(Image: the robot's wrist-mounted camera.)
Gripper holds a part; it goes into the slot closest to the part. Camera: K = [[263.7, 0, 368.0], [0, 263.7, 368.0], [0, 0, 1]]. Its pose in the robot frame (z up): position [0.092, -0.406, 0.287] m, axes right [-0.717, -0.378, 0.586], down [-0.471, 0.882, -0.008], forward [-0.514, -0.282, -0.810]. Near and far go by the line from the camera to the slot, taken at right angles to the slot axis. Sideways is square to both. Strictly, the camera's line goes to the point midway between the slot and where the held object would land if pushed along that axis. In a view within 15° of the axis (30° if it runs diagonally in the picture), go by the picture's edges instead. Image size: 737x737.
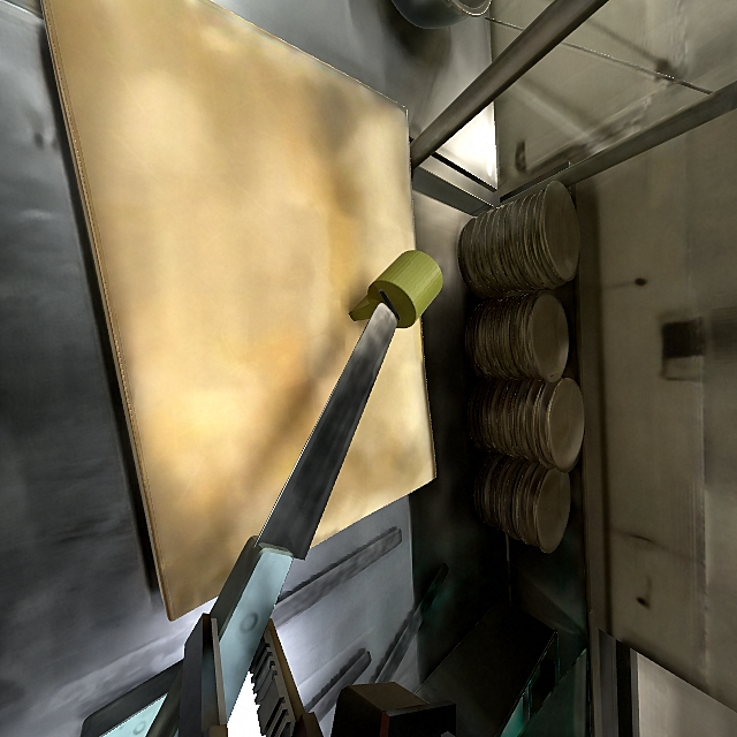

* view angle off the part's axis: 51 deg
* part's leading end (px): [389, 310]

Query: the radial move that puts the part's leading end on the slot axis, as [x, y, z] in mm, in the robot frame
[-1.6, 0.5, -8.2]
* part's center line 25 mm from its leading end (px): [378, 334]

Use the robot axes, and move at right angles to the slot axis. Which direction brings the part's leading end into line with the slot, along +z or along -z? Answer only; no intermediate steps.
-z
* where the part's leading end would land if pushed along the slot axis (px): [396, 302]
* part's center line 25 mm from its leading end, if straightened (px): [371, 330]
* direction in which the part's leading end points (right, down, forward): [0.36, -0.83, 0.43]

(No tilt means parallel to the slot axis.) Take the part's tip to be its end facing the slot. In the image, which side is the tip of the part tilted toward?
Left

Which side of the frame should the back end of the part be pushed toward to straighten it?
Left
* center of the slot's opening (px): [390, 306]
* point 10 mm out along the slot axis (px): [384, 313]
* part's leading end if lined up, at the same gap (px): [384, 313]

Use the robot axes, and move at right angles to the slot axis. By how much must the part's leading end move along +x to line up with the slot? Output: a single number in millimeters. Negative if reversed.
-1.6

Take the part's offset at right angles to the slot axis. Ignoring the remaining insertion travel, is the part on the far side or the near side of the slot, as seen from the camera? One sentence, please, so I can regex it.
It is on the near side.

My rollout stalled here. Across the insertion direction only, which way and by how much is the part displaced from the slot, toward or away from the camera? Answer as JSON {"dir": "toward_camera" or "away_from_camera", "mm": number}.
{"dir": "toward_camera", "mm": 8.3}
